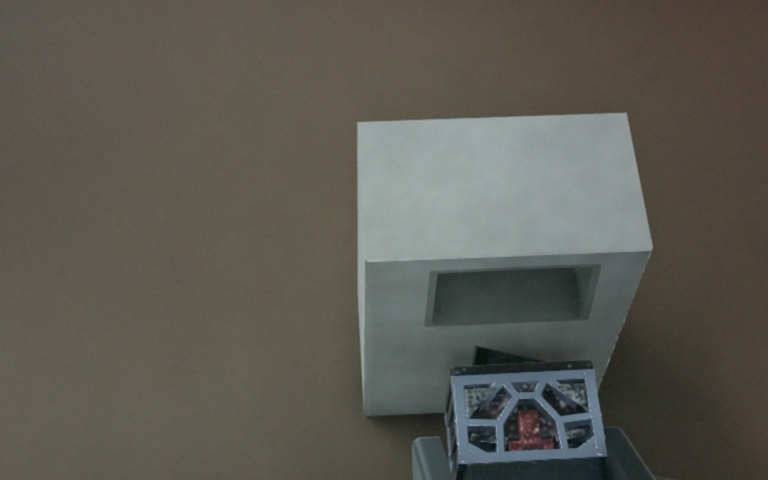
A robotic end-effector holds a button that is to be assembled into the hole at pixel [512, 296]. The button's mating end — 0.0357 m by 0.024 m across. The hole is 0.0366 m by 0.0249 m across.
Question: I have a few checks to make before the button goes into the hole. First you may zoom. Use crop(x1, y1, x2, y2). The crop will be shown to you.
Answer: crop(400, 180, 680, 460)
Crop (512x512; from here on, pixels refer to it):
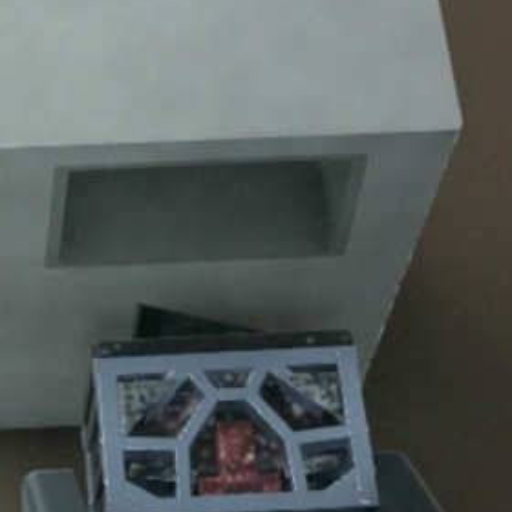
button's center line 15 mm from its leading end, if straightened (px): (227, 473)
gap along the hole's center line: 11.4 mm

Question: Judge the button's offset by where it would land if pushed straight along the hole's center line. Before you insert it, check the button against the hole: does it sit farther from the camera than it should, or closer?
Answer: Farther

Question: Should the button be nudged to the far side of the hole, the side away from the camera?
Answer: No
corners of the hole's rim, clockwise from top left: (68, 169), (361, 158), (331, 252), (58, 263)
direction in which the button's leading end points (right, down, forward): [-0.06, -0.84, 0.53]
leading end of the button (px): (214, 368)
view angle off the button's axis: 65°
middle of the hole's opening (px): (205, 212)

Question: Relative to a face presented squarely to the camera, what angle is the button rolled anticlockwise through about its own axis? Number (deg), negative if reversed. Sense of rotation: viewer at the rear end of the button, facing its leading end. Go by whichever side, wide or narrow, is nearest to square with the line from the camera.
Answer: -10

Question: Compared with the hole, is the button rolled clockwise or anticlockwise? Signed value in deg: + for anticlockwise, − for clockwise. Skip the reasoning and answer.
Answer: 0
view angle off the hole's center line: 62°
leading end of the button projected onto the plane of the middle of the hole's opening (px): (205, 293)
